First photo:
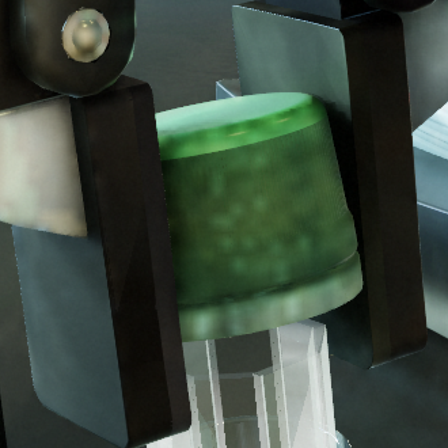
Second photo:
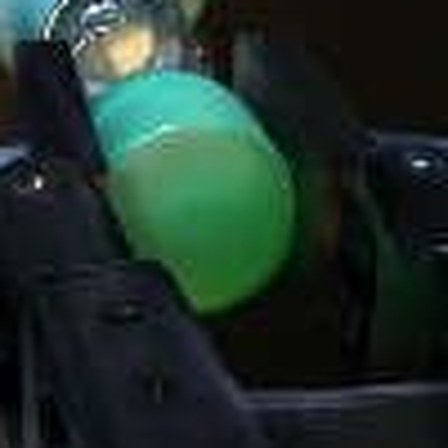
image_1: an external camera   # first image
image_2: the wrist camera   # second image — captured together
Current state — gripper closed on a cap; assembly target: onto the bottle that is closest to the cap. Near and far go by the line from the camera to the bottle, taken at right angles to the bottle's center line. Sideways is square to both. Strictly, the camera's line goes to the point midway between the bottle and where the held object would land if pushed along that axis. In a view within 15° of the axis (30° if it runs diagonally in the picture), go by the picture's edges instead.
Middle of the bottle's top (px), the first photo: [231, 343]
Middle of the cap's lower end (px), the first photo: [242, 309]
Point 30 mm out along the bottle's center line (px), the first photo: [202, 68]
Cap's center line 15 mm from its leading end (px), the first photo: [215, 169]
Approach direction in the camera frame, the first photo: [0.11, 0.92, 0.37]
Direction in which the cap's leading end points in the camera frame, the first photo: [0.19, 0.96, 0.22]
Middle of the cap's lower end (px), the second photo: [160, 163]
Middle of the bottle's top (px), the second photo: [148, 137]
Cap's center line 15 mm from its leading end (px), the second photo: [185, 204]
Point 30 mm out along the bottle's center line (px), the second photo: [197, 263]
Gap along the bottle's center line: 4.1 mm
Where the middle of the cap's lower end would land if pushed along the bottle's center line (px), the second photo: [154, 148]
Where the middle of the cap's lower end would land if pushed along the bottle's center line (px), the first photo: [246, 345]
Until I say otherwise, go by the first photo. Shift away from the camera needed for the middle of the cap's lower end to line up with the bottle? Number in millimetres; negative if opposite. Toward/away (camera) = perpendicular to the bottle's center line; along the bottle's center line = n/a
1.0
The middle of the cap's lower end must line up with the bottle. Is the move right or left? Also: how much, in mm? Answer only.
1.5 mm left
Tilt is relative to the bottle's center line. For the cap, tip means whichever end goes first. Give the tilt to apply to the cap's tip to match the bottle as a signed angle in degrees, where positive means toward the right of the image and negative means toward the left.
-5°
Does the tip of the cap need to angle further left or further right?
Further left
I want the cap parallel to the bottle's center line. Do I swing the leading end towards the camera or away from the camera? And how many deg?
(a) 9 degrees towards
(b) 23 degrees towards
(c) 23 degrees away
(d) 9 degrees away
d
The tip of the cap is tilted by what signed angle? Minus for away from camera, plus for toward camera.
+9°
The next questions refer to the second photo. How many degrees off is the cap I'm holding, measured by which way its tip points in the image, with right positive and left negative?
-4°
